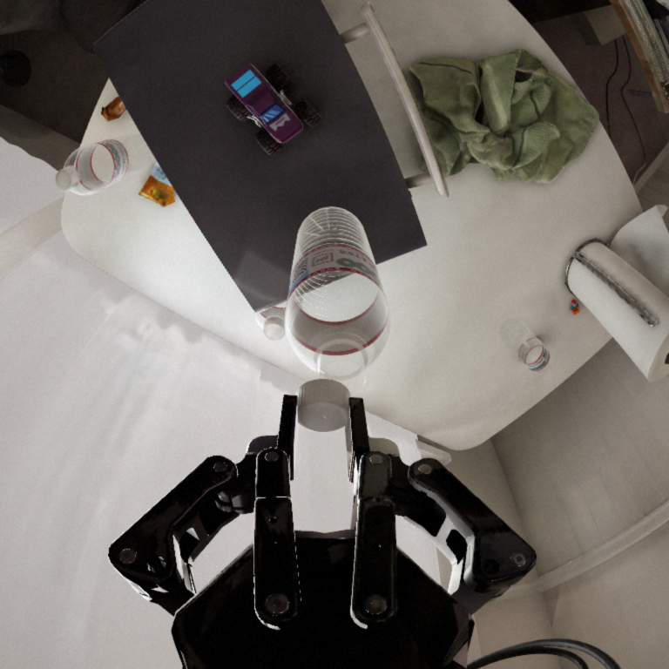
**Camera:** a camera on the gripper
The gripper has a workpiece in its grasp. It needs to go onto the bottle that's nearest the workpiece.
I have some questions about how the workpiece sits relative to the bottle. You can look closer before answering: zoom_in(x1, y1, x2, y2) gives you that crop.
zoom_in(230, 270, 380, 420)
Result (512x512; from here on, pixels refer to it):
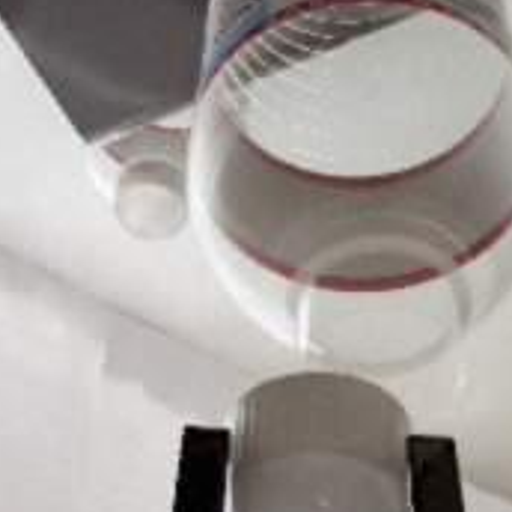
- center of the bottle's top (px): x=378, y=313
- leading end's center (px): x=317, y=435
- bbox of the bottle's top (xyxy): [285, 240, 471, 380]
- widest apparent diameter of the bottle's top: 187 px
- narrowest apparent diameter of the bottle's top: 140 px
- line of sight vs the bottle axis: 42 degrees
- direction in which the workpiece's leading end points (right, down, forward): [-0.02, -0.64, 0.77]
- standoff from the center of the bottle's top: 16.8 mm
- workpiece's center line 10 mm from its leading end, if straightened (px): x=319, y=487
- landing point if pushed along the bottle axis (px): x=316, y=356
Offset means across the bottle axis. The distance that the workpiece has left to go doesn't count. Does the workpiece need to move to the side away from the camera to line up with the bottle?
No
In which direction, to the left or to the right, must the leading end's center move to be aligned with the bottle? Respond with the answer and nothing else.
right
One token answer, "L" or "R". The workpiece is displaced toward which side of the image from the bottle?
L
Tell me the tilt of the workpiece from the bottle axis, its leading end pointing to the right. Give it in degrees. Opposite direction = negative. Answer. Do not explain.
+1
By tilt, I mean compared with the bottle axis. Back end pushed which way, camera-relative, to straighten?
Toward the camera.
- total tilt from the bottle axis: 3 degrees
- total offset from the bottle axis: 13.0 mm
